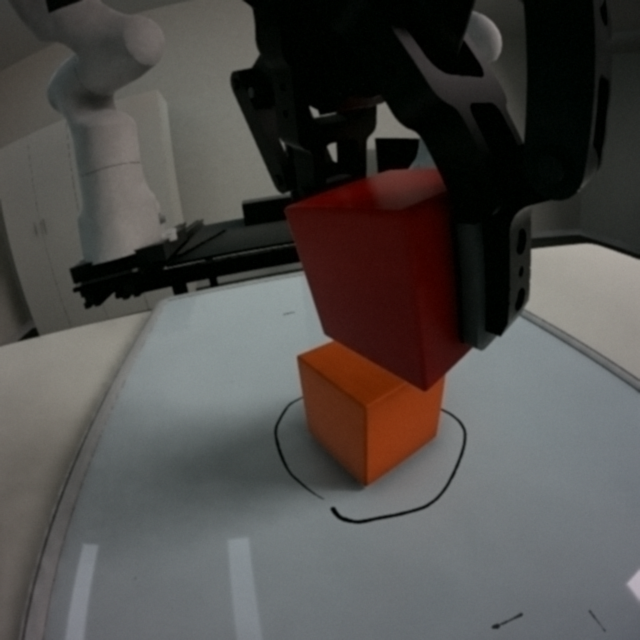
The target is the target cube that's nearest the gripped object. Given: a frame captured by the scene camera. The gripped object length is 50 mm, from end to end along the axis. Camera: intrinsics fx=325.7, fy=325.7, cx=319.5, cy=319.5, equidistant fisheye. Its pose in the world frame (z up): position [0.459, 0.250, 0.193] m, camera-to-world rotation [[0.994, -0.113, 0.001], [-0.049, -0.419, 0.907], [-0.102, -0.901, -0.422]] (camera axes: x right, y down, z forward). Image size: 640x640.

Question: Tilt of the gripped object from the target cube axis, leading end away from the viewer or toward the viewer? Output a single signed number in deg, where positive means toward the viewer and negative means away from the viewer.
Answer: -7
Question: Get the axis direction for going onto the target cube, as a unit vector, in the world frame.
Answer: [0.00, 0.00, -1.00]
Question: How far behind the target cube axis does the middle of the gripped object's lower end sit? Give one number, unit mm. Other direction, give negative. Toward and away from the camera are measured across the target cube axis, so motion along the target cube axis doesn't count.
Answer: -18.3
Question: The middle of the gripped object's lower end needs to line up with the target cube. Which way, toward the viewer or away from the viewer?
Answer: away
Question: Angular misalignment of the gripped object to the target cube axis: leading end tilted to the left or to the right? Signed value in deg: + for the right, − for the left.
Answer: 8
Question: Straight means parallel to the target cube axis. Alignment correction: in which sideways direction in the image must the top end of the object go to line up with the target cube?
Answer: Right
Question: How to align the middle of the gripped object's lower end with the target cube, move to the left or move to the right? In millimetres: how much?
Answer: 18.4 mm left
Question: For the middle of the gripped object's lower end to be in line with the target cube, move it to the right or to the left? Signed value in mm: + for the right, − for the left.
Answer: -18.4
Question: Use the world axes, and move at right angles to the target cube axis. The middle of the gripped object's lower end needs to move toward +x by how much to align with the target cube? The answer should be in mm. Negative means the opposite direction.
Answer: -13.4
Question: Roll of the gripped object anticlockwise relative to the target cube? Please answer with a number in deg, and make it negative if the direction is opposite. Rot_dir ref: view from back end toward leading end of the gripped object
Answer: 0
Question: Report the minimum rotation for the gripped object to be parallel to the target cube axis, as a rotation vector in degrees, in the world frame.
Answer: [-5, 10, 0]
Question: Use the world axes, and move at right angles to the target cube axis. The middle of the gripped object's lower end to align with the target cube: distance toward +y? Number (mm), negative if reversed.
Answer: 22.2
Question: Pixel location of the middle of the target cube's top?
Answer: [371, 355]
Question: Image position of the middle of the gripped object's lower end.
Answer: [416, 323]
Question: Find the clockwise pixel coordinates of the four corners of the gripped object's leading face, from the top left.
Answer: [323, 335], [410, 280], [510, 310], [425, 395]
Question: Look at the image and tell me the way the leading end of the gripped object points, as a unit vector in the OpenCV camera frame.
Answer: [0.26, 0.83, 0.50]
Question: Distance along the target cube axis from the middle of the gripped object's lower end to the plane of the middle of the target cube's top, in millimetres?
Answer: 25.1 mm
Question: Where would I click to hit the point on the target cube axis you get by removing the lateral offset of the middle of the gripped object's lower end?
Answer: [369, 304]
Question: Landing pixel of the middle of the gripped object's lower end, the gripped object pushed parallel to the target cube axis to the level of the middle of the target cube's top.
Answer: [414, 380]
